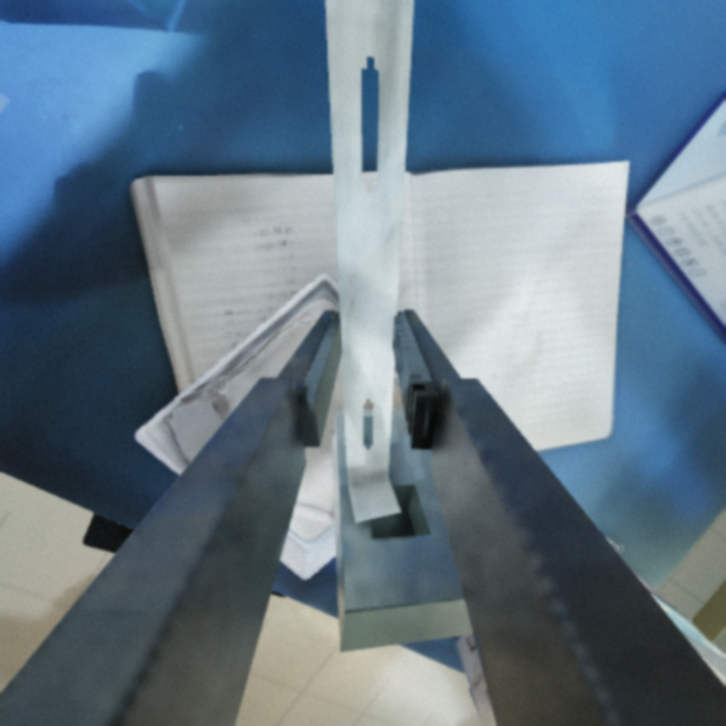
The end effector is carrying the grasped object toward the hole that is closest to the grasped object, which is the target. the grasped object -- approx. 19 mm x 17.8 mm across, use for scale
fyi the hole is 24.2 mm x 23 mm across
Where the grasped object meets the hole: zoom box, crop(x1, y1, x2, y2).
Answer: crop(260, 350, 480, 570)
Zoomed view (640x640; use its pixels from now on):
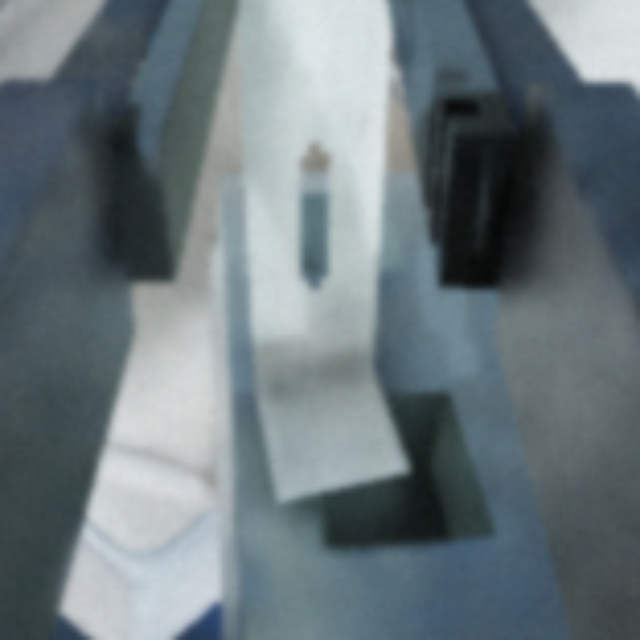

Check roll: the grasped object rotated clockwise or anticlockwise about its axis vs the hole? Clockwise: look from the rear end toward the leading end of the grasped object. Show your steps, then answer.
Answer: Across its leading end, its midline runs from (265, 443) to (389, 416)
Matched to the hole, that would run from (264, 437) to (391, 422)
So it's rolled about 6° anticlockwise
Answer: anticlockwise

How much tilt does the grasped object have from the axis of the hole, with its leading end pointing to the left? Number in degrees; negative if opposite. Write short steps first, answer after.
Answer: Leading end at (328, 429)
50 mm back along its center line: (333, 150)
If it were straight, that would be at (369, 152)
The difference has a component of 36.1 px to the left
At about 8.4 px/mm, that's 36.1 / 8.4 = 4.3 mm
Its rear end leans asin(4.3 / 50) = 5° that way, so its leading end points to the right
Answer: -5

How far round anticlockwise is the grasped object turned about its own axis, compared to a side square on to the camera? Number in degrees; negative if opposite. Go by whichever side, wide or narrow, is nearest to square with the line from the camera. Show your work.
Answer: Across its leading end, its midline runs from (265, 443) to (389, 416)
Square to the camera, that would run from (264, 427) to (392, 432)
So it's rolled about 16° anticlockwise
Answer: +16

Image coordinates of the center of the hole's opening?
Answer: (392, 462)

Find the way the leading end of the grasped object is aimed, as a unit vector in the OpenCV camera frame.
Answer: [0.01, 0.89, 0.45]

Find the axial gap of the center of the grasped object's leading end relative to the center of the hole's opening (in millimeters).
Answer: 2.6 mm

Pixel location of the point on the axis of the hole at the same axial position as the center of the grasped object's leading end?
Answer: (394, 451)

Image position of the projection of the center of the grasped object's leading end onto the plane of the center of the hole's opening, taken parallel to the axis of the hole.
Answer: (326, 441)
